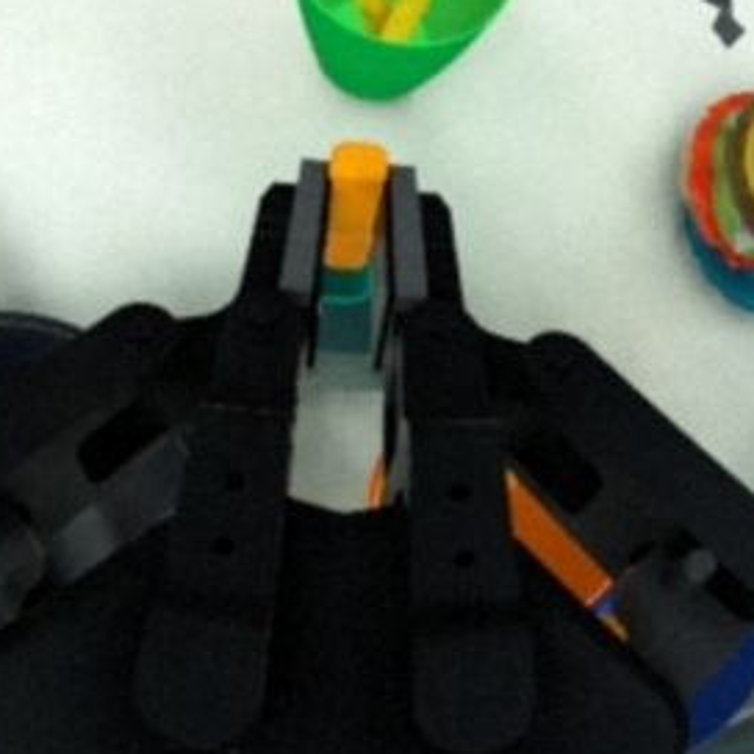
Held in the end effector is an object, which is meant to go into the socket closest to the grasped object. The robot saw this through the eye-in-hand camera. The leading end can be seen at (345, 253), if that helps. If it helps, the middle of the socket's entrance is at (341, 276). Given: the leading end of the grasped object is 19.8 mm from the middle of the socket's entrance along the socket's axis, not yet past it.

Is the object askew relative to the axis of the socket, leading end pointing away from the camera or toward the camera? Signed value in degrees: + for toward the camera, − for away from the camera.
-9
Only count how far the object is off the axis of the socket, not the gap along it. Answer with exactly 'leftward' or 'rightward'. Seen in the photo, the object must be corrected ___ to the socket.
leftward
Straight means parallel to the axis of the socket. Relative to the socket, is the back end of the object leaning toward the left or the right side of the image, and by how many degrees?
Toward the right side, 3 degrees
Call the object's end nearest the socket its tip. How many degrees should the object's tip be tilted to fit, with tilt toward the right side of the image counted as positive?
3°
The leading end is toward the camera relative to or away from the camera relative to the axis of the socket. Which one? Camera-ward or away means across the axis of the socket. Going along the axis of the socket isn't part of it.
Toward
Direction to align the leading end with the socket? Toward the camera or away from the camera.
Away
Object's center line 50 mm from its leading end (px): (359, 170)
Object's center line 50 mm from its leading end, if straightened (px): (342, 138)
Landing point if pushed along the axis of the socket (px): (345, 285)
